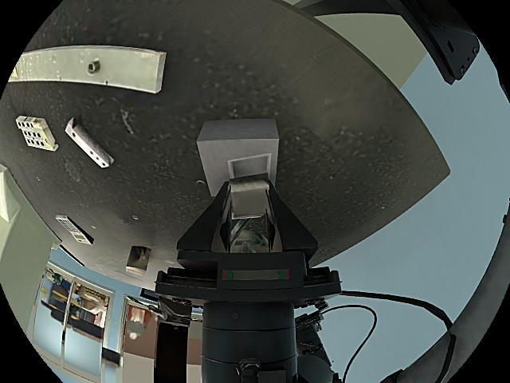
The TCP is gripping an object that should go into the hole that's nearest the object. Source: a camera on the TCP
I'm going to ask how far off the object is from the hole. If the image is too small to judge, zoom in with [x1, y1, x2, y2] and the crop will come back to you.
[200, 120, 300, 220]
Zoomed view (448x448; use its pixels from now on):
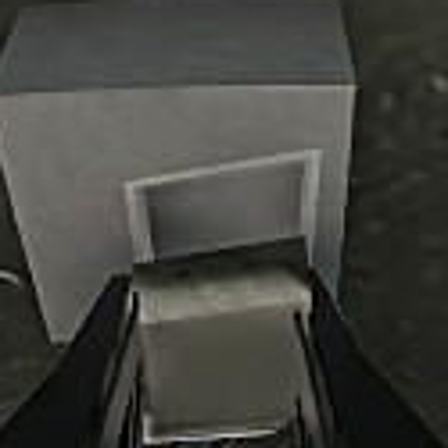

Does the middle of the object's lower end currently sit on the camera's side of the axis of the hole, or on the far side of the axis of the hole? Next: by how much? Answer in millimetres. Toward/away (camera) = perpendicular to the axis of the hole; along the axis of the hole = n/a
Far side, 2.2 mm

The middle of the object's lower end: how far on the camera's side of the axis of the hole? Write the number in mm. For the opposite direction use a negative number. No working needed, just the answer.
-2.2

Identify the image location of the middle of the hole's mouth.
[223, 235]

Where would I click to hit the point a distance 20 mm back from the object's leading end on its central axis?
[219, 386]

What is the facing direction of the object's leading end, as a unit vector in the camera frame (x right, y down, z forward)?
[-0.01, -0.76, 0.65]

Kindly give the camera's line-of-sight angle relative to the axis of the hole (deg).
43.6°

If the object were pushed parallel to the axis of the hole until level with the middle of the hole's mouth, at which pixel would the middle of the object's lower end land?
[222, 242]
